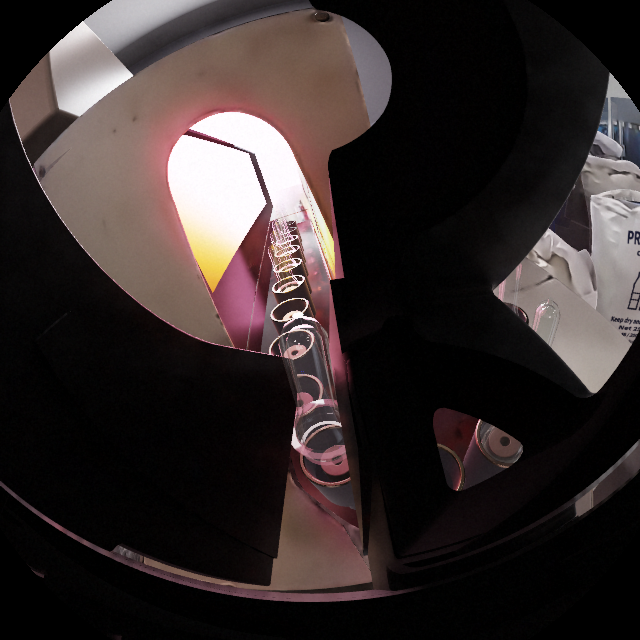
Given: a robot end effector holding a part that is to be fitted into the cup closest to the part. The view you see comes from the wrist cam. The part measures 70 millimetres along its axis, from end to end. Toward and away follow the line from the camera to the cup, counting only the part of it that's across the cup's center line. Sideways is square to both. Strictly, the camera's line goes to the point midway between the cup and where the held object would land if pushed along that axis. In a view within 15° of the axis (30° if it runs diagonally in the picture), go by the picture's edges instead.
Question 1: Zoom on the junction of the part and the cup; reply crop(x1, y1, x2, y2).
crop(190, 320, 450, 580)
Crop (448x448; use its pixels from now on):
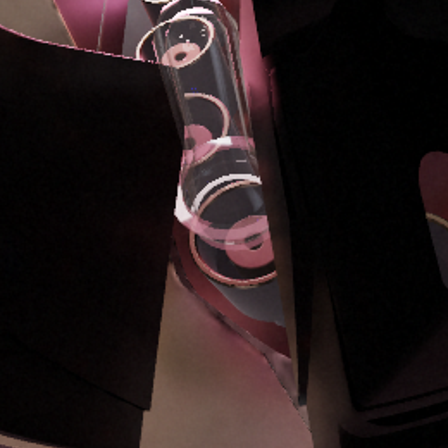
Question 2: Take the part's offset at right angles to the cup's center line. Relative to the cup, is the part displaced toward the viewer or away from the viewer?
Toward the viewer
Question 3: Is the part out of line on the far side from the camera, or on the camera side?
On the camera side, 3.6 mm.
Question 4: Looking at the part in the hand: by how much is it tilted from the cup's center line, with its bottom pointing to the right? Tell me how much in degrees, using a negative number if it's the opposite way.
-8
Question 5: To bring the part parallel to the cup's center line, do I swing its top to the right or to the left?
left
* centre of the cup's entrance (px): (247, 229)
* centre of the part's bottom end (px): (236, 210)
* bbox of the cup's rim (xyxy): [195, 184, 301, 279]
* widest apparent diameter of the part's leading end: 92 px
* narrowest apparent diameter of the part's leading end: 76 px
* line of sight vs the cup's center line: 29°
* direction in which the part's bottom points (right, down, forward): [0.14, 0.83, 0.53]
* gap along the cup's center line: 19.5 mm
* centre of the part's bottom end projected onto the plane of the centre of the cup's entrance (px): (252, 238)
